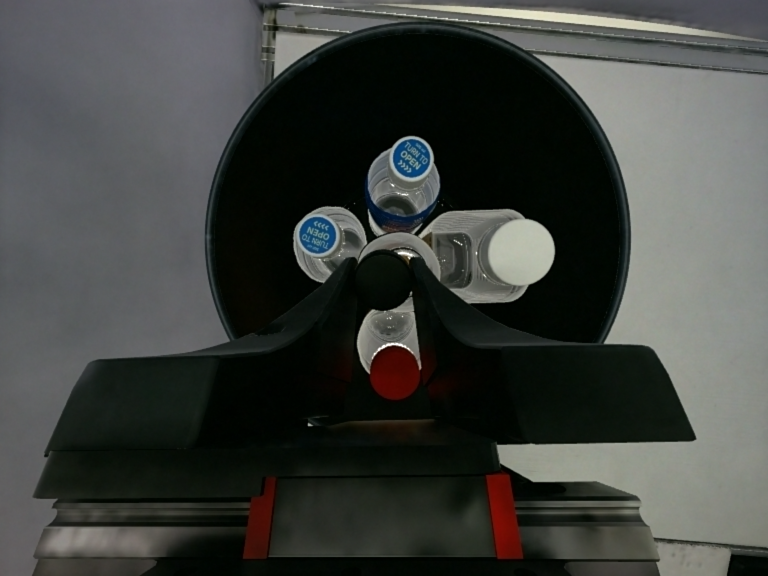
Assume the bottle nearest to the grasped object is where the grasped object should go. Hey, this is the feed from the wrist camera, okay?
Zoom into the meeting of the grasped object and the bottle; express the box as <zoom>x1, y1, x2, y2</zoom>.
<zoom>280, 160, 440, 320</zoom>
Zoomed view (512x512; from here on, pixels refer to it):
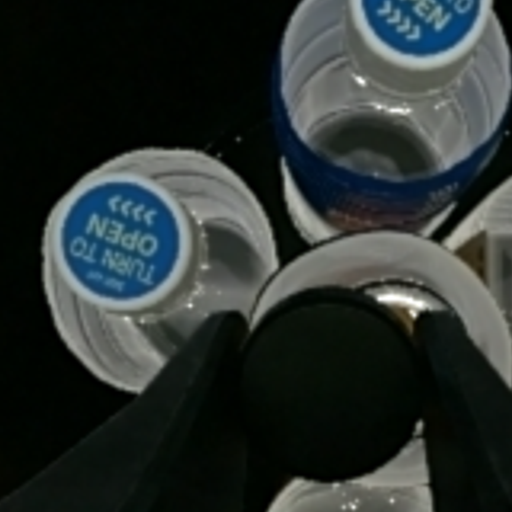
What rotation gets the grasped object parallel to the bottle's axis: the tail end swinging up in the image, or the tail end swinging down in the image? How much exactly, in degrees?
11.1° up
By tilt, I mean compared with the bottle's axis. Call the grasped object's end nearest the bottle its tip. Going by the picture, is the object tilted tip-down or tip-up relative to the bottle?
tip-up
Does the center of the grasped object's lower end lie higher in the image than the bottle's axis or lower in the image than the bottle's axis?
Lower
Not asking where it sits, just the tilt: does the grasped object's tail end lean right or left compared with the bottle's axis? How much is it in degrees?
1.0° left
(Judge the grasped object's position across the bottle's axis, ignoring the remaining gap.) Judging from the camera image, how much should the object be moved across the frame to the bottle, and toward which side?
11.1 mm toward the right
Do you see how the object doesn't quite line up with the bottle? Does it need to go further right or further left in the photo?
It needs to go further right.
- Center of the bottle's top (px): [394, 363]
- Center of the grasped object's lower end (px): [330, 376]
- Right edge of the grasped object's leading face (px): [422, 377]
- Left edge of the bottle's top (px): [323, 363]
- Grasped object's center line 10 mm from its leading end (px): [328, 391]
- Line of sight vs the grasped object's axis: 13.2°
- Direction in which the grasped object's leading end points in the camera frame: [0.02, -0.26, 0.96]
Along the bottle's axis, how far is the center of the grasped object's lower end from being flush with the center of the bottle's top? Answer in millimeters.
Hard to tell when looking along the axis: roughly 6 to 22 mm. A side view would settle it.
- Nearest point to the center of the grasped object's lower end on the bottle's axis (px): [398, 364]
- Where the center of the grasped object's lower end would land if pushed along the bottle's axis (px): [330, 375]
